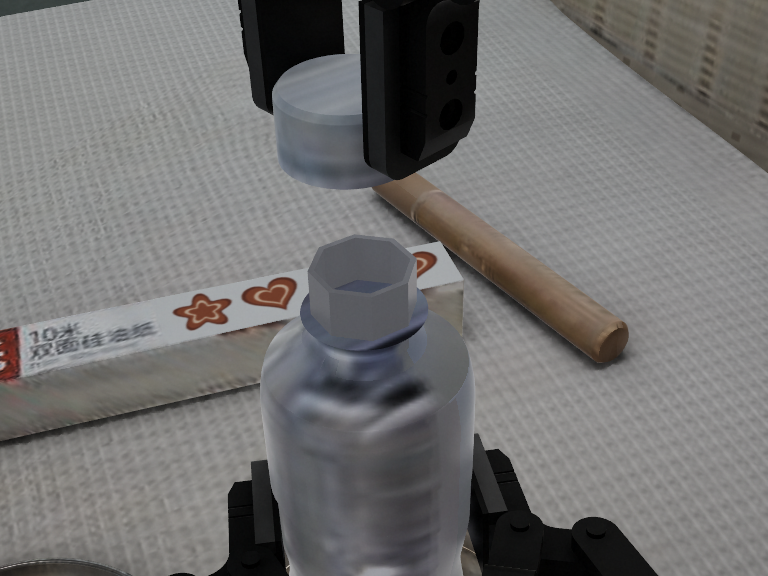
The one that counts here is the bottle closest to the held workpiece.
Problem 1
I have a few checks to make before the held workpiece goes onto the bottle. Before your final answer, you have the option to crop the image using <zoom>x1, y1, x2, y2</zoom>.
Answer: <zoom>230, 20, 540, 330</zoom>
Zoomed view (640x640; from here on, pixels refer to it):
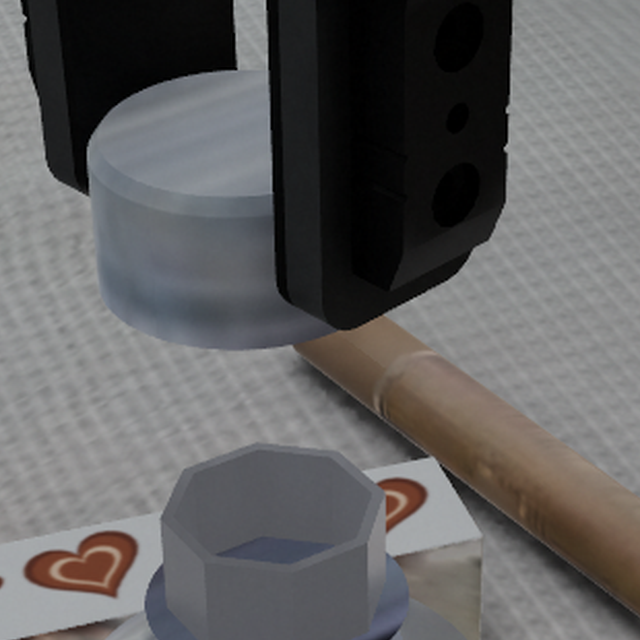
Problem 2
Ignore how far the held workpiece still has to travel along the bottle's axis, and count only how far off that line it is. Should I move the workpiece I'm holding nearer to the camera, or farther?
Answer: I should move it farther.
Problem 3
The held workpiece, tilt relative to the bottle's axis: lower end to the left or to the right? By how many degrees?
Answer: 0°
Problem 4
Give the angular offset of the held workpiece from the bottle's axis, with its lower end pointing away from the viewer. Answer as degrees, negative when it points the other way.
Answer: -1
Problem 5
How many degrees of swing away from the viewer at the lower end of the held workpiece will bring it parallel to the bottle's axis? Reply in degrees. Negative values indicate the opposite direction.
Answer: 1
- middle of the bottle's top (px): (273, 505)
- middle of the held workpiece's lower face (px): (245, 273)
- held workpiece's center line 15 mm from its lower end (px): (240, 144)
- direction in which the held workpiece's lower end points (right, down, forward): [0.02, 0.81, 0.59]
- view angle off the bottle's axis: 54°
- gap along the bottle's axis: 3.13 cm
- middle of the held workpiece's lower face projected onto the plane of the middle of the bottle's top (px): (256, 511)
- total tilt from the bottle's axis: 1°
